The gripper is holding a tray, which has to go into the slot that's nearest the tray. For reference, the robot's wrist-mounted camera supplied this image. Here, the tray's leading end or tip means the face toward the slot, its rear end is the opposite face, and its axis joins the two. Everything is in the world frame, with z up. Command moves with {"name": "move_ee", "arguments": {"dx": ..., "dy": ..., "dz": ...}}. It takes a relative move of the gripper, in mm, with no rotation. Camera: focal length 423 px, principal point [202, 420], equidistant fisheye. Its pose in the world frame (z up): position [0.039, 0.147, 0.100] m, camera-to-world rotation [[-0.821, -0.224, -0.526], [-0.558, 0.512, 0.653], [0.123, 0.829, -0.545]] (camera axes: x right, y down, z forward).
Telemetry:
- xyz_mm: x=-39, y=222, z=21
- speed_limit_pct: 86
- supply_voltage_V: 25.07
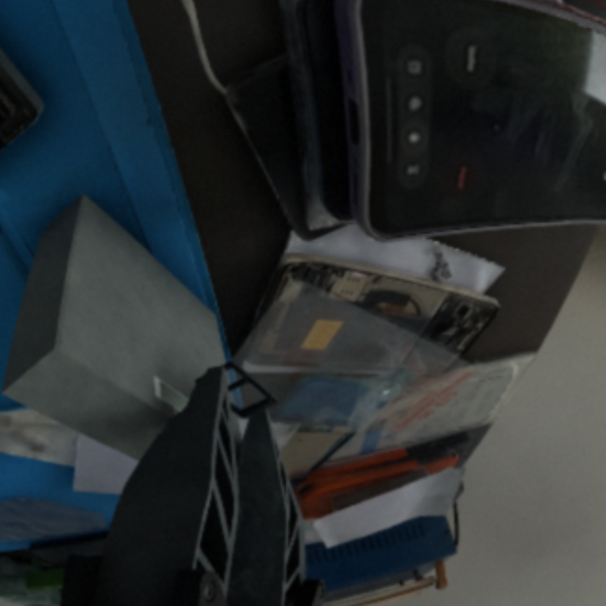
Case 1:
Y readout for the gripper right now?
222 mm

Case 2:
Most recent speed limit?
86%
